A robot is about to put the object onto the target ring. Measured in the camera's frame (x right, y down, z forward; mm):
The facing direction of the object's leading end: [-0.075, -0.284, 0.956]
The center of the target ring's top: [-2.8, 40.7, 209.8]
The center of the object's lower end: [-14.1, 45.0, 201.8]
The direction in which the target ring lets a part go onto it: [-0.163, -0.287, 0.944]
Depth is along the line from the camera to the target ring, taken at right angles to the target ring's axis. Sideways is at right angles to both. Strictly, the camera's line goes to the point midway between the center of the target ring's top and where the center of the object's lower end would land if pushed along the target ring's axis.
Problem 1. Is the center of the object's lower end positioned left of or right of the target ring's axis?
left

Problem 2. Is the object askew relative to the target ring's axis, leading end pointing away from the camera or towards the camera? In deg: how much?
away, 1 degree

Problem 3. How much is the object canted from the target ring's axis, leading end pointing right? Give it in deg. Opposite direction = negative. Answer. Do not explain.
5
